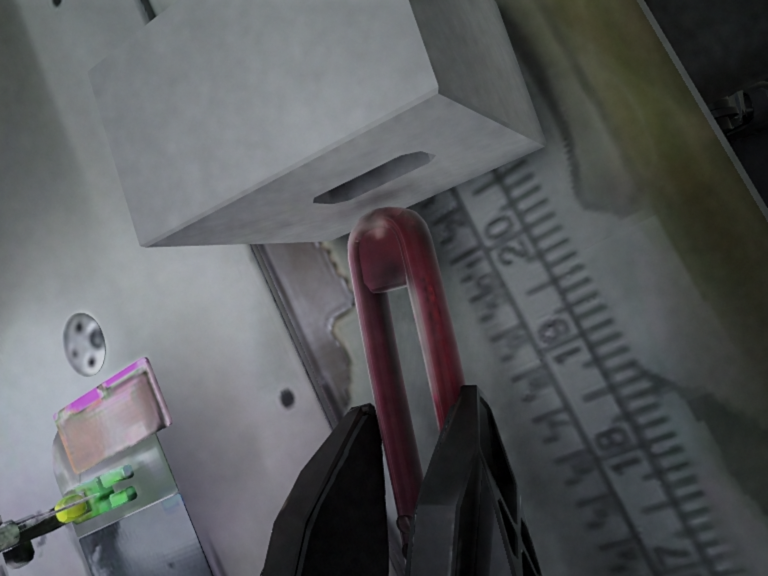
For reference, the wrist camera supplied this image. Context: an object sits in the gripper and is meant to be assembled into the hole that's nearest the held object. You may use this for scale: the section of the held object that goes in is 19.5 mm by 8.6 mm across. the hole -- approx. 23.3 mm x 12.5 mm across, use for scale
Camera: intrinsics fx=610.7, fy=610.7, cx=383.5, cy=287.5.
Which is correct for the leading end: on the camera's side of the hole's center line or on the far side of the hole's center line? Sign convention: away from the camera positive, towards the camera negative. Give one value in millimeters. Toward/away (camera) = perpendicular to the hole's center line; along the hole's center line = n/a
16.3

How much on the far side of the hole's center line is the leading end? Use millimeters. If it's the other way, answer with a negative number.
16.3

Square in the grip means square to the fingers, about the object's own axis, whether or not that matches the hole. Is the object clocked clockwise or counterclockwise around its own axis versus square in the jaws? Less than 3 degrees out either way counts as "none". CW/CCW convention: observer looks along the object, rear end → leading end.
counterclockwise

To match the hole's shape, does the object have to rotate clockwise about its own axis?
yes

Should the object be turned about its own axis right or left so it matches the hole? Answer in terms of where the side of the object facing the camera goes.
right

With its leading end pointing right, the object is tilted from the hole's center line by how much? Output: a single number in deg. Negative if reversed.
7

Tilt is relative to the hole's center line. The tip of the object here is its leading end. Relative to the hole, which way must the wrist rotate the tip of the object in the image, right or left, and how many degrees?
Left, 7 degrees
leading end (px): [381, 209]
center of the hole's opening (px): [373, 179]
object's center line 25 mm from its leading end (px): [404, 328]
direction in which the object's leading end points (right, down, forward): [-0.19, -0.98, 0.07]
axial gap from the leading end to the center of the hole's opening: 2.5 mm
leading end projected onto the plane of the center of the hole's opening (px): [377, 198]
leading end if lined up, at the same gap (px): [377, 192]
